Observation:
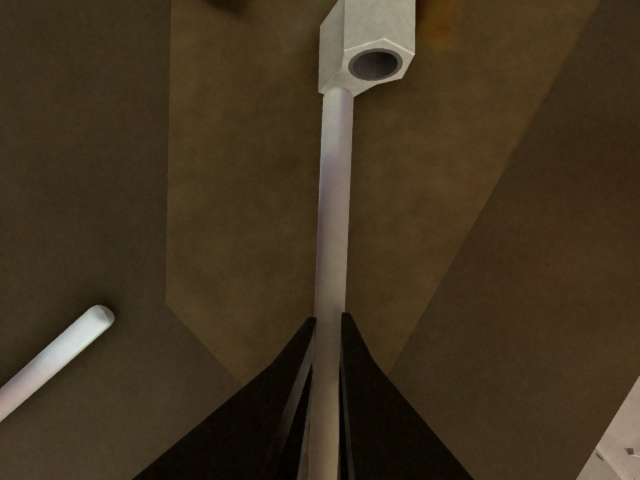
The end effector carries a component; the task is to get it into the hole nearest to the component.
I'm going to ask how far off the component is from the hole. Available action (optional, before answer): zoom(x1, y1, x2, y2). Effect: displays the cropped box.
zoom(220, 10, 450, 240)
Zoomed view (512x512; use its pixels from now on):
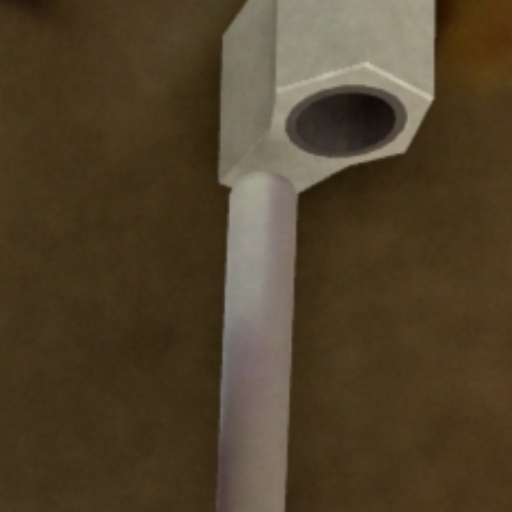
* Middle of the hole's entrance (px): (345, 124)
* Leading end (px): (263, 186)
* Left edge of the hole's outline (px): (294, 126)
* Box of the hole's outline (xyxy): [295, 92, 395, 152]
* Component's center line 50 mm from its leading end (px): (252, 464)
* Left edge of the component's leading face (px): (231, 186)
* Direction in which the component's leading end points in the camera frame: [0.05, -0.99, 0.14]
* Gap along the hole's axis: 9.1 mm

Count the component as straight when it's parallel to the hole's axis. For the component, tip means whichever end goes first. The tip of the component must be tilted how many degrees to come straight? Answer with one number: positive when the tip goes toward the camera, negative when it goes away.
+4.7°

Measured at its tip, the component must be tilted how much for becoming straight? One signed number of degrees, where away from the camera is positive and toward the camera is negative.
-4.7°

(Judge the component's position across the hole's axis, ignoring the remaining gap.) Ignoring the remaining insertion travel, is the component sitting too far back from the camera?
Yes.

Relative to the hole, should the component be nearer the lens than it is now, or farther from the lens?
Nearer
